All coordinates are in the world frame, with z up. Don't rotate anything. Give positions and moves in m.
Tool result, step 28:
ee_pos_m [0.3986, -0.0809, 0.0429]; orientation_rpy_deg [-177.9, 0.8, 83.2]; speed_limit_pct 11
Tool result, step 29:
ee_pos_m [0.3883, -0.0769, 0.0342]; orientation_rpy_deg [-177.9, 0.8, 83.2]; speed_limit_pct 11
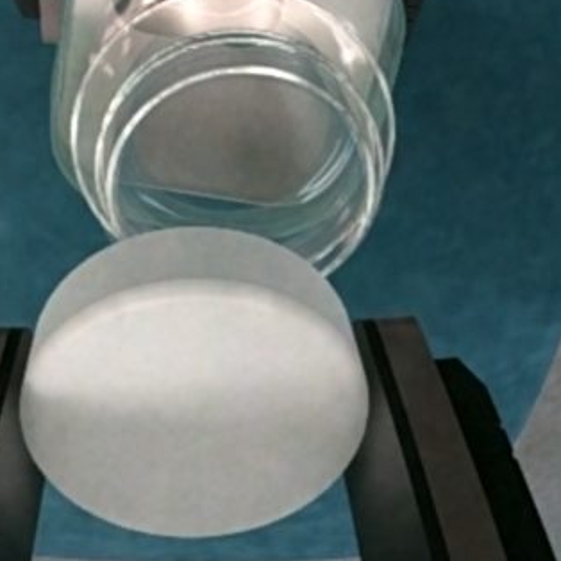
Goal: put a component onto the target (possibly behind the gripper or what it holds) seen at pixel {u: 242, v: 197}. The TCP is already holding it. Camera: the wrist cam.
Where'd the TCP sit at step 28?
[0.3986, -0.0809, 0.0429]
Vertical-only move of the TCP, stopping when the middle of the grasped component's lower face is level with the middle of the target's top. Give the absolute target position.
[0.3883, -0.0769, 0.0255]
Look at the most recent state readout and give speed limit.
11%
